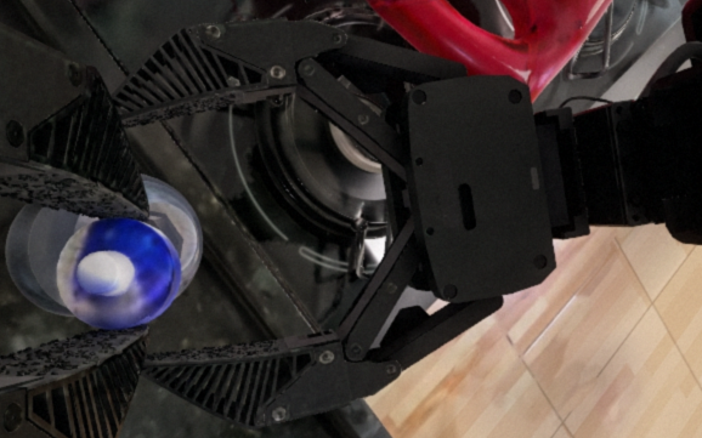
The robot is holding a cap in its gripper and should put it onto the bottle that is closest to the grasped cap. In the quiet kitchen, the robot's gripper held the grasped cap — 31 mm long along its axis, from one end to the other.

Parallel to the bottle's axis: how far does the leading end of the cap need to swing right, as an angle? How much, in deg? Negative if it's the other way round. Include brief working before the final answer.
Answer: Leading end at (127, 273)
30 mm back along its center line: (98, 272)
If it were straight, that would be at (154, 274)
The difference has a component of 53.1 px left
At about 4.25 px/mm, that's 53.1 / 4.25 = 12.5 mm
Its tail end leans asin(12.5 / 30) = 25° that way, so its leading end points right
Final answer: -25

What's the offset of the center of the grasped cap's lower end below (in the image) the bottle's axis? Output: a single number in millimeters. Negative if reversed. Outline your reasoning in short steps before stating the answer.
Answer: Leading end at (127, 273), bottle at (142, 248)
Gap along the axis ≈ 7.9 mm
Pushed straight on, it lands at (121, 273)
Its miss has a component of 25.0 px toward the bottom of the picture
Scale that way ≈ 3.4 px/mm
Offset = 25.0 / 3.4 = 7.4 mm
Final answer: 7.4
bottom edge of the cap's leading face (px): (126, 326)
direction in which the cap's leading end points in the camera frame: [-0.12, 0.07, 0.99]
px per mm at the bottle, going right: 3.5
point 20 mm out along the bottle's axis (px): (160, 246)
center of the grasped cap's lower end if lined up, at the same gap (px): (149, 247)
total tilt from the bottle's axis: 25 degrees
